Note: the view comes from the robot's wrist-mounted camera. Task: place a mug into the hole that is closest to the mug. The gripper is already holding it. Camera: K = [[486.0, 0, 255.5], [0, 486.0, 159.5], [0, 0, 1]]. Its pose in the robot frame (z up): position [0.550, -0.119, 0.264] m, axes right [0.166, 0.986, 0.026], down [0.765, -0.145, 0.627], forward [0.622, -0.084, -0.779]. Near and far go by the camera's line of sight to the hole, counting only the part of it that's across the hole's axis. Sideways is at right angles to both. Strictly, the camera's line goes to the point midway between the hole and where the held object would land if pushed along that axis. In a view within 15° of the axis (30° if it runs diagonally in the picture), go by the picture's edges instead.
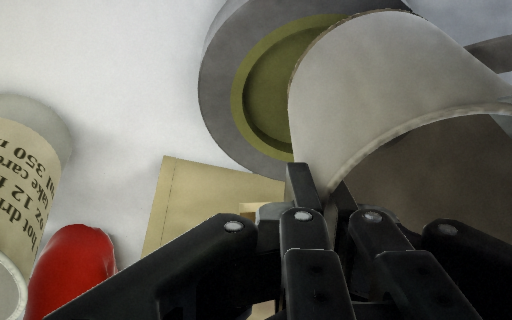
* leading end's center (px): (367, 89)

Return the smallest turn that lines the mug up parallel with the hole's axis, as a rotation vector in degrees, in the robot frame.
[2, 5, 0]
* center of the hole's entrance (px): (315, 96)
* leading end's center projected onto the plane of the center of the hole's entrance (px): (357, 63)
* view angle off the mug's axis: 30 deg

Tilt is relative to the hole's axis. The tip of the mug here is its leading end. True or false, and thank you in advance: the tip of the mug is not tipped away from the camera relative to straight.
False
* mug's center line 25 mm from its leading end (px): (380, 112)

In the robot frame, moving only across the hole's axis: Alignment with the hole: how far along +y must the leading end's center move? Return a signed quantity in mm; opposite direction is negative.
-24

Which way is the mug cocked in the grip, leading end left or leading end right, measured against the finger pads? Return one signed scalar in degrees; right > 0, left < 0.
0

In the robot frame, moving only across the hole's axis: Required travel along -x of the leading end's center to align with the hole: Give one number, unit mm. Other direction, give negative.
-16
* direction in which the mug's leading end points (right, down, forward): [-0.05, -0.55, 0.83]
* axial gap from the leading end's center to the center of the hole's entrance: 27 mm

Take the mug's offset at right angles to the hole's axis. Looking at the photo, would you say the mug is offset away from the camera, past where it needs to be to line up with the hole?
No

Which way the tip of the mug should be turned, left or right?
It should be turned to the right.

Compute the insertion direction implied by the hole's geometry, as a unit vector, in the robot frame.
[0.00, 0.00, -1.00]

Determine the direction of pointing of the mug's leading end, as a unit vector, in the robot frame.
[0.09, -0.03, -1.00]
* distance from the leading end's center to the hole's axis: 29 mm
